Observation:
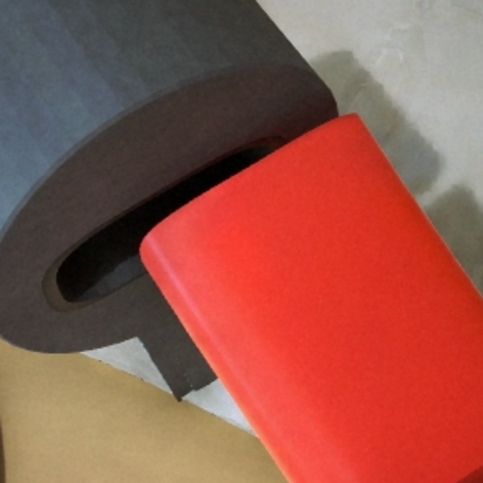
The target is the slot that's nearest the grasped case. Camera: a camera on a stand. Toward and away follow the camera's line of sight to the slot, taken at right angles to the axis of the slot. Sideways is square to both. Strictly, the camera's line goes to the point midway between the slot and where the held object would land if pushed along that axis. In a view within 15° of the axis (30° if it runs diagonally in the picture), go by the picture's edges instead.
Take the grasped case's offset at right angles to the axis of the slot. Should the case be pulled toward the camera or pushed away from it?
pushed
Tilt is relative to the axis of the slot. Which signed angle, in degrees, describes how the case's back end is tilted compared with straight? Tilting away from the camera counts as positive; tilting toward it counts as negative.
+6°
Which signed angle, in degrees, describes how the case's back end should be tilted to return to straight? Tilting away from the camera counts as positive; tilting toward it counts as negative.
-6°
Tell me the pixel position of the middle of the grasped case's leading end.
(249, 188)
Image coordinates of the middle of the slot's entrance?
(168, 225)
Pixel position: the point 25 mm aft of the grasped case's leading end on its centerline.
(332, 311)
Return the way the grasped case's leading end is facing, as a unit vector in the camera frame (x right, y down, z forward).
[-0.48, -0.81, 0.34]
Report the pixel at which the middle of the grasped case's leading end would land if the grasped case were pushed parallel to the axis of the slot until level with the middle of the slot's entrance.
(234, 168)
